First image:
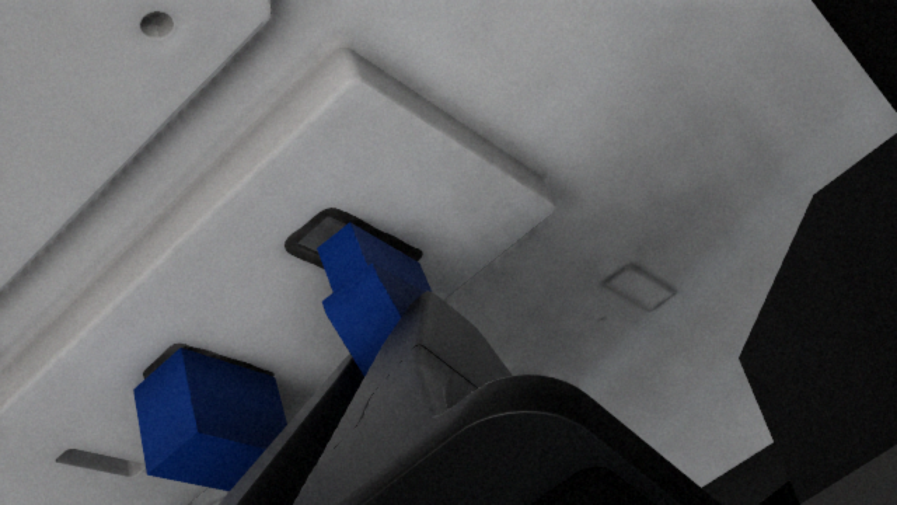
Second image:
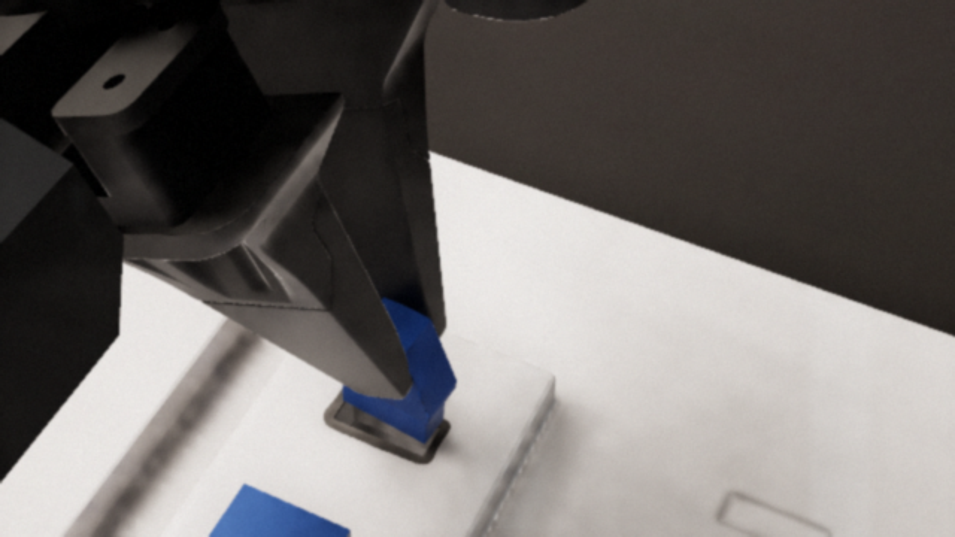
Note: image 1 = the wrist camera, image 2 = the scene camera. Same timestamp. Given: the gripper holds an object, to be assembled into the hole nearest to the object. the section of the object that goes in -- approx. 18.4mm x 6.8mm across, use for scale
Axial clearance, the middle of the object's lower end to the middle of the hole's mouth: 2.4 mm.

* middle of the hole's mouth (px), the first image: (355, 251)
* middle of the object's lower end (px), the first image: (370, 256)
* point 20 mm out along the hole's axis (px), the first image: (390, 352)
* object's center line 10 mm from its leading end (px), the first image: (390, 305)
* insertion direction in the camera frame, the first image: [-0.31, -0.74, 0.59]
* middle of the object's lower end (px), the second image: (393, 409)
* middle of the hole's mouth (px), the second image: (386, 422)
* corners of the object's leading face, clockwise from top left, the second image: (362, 375), (444, 418), (425, 444), (342, 399)
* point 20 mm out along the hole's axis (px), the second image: (381, 360)
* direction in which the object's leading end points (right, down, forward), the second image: [-0.05, 0.63, 0.77]
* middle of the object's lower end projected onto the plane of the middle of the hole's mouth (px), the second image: (393, 416)
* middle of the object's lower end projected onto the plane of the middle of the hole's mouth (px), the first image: (366, 244)

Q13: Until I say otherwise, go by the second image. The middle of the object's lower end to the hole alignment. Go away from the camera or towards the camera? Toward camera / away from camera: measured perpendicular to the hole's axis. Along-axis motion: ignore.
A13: towards

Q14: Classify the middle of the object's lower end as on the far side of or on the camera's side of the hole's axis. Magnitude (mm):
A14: 1.4 mm to the far side

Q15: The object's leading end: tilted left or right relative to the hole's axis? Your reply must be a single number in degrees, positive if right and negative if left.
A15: -2

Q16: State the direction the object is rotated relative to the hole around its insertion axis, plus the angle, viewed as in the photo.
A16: clockwise, 5°

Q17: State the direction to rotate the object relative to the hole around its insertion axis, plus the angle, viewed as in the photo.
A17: counterclockwise, 5°

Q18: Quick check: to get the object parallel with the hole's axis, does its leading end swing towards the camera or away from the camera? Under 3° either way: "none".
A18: none

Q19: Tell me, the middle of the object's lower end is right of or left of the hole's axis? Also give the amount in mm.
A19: 1.4 mm right

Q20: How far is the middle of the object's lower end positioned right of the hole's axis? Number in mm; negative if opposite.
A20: +1.4
